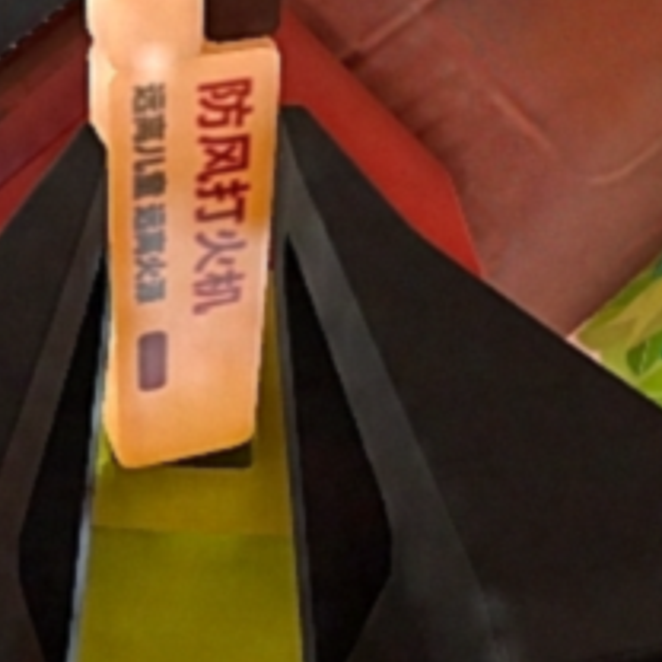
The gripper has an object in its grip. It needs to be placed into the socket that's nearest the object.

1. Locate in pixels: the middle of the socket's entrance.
(177, 436)
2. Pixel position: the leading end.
(178, 436)
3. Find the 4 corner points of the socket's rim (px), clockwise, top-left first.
(106, 404), (257, 411), (254, 469), (92, 460)
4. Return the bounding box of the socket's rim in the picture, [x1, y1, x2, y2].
[92, 404, 257, 469]
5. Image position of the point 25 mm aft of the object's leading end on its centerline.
(180, 309)
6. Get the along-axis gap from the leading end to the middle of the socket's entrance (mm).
2.7
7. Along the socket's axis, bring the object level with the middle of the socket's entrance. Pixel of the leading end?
(178, 449)
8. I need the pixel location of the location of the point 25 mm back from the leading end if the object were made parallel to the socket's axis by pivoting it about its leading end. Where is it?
(176, 298)
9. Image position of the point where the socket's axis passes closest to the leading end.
(177, 423)
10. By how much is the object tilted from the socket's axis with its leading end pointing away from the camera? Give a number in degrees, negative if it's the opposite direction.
5.0
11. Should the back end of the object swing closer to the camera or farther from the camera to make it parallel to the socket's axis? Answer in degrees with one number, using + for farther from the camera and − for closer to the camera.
5.0
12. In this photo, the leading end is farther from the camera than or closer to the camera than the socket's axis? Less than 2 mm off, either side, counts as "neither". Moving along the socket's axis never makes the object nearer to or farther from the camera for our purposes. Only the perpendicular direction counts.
Closer
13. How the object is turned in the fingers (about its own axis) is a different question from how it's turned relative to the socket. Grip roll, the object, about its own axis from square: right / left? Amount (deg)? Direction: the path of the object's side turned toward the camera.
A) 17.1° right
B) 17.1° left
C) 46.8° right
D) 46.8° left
A
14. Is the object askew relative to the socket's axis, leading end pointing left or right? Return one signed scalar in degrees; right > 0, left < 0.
-1.1
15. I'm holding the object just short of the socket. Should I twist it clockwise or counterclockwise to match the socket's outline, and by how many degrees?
Clockwise, 22.1 degrees.
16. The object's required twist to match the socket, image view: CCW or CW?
CW
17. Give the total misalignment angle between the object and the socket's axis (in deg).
5.1
